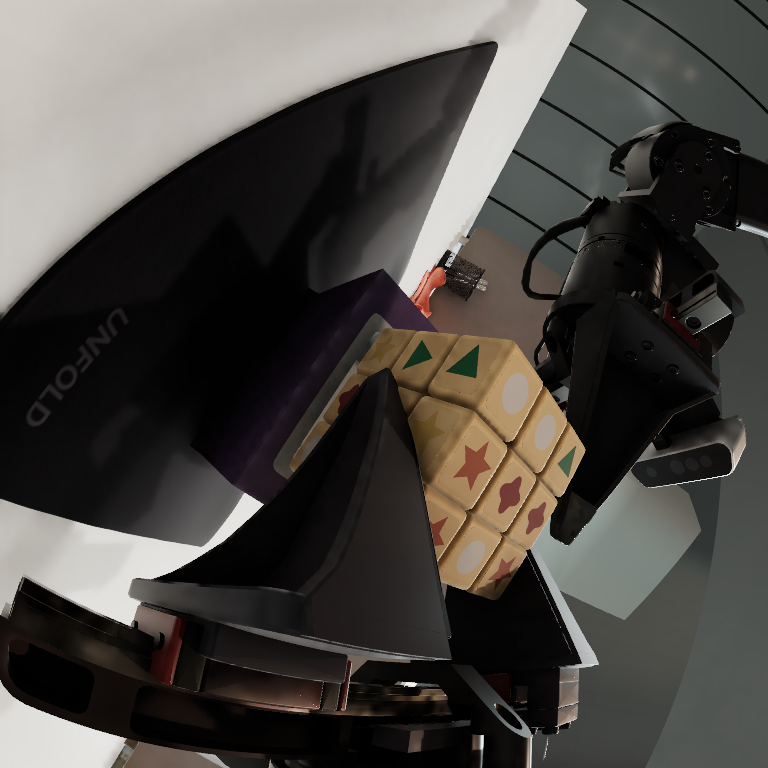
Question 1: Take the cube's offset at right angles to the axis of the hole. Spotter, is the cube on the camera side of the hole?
Yes
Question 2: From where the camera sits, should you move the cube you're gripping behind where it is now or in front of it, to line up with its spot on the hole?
Behind
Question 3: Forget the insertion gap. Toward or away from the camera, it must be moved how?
Away from the camera
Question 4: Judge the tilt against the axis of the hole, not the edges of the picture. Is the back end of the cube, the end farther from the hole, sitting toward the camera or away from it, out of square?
Toward the camera
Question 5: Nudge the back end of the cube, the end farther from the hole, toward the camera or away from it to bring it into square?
Away from it
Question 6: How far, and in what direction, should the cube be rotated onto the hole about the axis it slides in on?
3 degrees clockwise
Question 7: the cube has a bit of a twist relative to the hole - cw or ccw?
ccw
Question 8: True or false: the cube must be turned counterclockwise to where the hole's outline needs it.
False
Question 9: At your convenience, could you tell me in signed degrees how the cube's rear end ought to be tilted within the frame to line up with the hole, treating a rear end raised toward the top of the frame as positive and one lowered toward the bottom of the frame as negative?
+10°
